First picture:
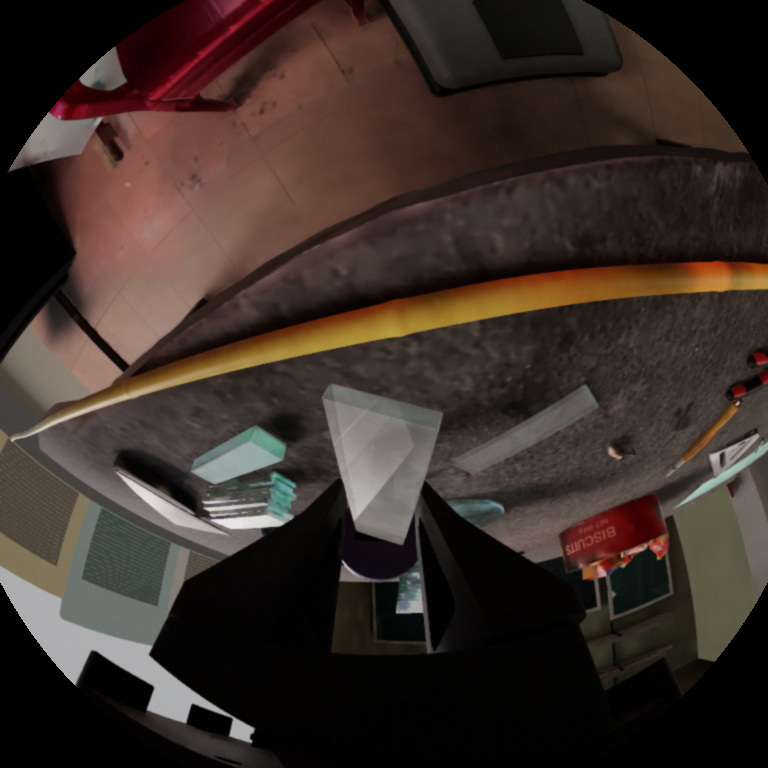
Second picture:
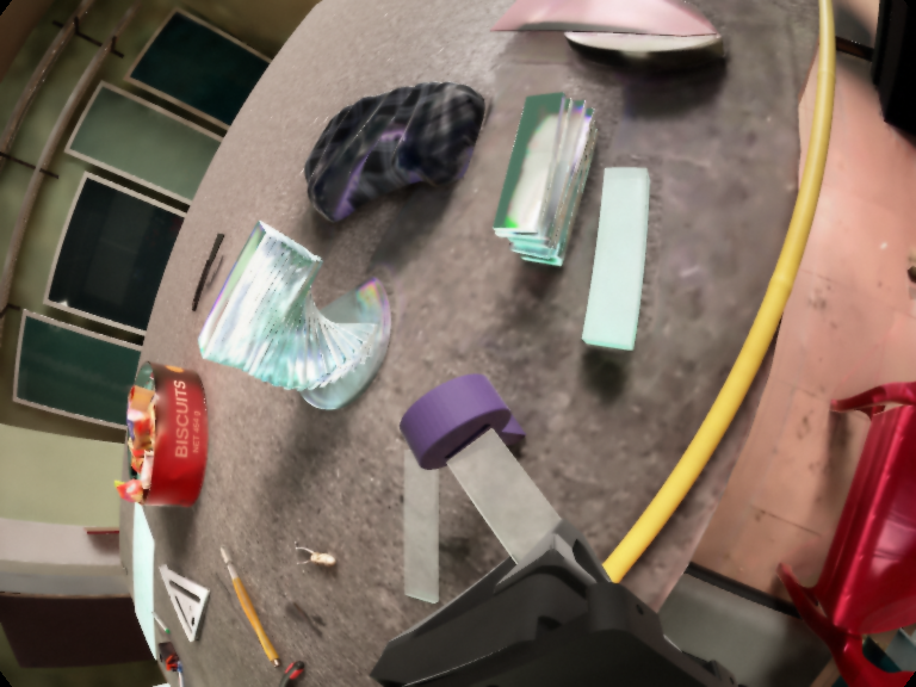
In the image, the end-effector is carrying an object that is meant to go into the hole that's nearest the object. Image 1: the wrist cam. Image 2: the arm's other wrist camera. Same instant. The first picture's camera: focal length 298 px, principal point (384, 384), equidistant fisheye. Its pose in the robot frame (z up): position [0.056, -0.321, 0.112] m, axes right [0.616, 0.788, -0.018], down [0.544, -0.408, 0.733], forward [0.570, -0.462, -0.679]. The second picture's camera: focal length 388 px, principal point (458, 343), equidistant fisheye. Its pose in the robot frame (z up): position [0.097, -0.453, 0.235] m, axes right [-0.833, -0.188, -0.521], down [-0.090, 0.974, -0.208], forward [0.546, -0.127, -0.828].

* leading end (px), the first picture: (380, 534)
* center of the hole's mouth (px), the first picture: (380, 536)
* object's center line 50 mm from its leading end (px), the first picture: (380, 506)
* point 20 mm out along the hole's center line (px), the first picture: (382, 527)
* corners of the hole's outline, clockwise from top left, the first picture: (355, 529), (405, 531), (405, 541), (354, 539)
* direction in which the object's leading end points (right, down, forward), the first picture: [-0.01, 0.68, 0.73]
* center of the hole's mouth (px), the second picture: (466, 441)
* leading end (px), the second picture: (469, 446)
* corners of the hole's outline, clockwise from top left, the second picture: (442, 458), (485, 423), (491, 424), (449, 458)
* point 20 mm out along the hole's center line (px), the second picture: (488, 475)
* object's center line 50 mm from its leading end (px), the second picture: (530, 529)
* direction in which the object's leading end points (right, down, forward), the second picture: [-0.53, -0.68, 0.50]
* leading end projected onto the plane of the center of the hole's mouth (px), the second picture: (467, 441)
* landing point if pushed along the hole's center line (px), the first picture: (380, 535)

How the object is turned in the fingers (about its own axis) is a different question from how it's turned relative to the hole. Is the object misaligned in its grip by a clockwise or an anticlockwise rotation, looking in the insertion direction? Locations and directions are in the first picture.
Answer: Clockwise

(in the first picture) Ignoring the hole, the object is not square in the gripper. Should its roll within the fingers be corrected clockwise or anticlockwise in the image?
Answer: Anticlockwise

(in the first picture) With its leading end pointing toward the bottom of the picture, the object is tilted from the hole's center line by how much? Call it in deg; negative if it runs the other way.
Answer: 0

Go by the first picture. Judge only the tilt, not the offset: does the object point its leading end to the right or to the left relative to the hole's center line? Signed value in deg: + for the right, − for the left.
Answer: 3

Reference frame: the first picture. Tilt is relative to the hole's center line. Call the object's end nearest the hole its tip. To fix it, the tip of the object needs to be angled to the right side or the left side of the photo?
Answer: It needs to be angled to the left side.

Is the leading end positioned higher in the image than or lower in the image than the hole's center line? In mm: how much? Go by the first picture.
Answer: higher, 0.2 mm

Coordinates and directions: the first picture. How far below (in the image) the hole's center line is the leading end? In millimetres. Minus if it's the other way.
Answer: -0.2

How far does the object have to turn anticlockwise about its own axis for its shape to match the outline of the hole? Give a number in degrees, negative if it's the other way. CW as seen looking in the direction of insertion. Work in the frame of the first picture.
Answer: 17

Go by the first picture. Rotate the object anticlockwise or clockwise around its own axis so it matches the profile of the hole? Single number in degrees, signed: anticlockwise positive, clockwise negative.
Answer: 17
